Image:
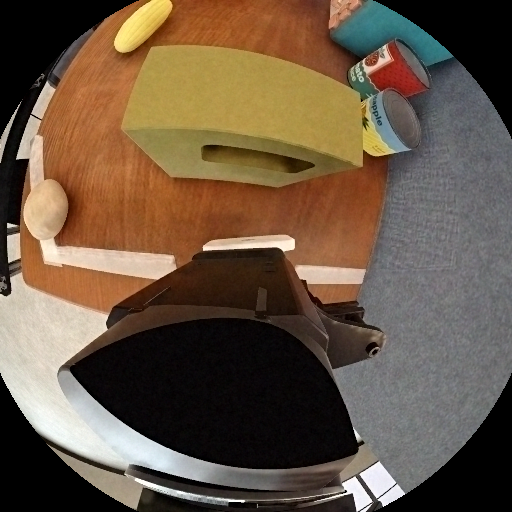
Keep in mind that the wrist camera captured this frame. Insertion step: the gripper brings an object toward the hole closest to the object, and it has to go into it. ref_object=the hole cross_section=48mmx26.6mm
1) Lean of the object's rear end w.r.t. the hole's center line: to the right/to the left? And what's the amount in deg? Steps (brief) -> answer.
Leading end at [248, 239]
10 mm back along its center line: [249, 257]
If it were straight, that would be at [246, 257]
The difference has a component of 3.0 px to the right
At about 1.8 px/mm, that's 3.0 / 1.8 = 1.7 mm
Its rear end leans asin(1.7 / 10) = 10° that way, so its leading end points to the left
So: 10 degrees right
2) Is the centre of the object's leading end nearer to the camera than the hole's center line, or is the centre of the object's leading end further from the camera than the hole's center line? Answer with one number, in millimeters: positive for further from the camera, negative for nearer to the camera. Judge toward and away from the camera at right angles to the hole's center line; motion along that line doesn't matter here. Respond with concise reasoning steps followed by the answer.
Leading end at [248, 239], hole at [256, 160]
Gap along the axis ≈ 38.1 mm
Pushed straight in, it lands at [255, 170]
Its miss has a component of 10.1 px further from the camera
Scale that way ≈ 0.5 px/mm
Offset = 10.1 / 0.5 = 20.2 mm
So: 20.2
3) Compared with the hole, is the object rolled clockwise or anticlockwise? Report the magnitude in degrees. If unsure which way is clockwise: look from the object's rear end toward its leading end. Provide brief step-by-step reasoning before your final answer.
Across its leading end, its midline runs from [205, 243] to [291, 236]
Matched to the hole, that would run from [204, 244] to [288, 235]
So it's rolled about 12° anticlockwise
So: 12 degrees anticlockwise
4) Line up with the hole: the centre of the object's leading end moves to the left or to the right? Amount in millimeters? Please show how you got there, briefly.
Leading end at [248, 239], hole at [256, 160]
Gap along the axis ≈ 38.1 mm
Pushed straight in, it lands at [255, 170]
Its miss has a component of 0.1 px to the left
Scale that way ≈ 2.05 px/mm
Offset = 0.1 / 2.05 = 0.0 mm
So: 0.0 mm
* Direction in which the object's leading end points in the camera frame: [-0.07, -0.97, -0.22]
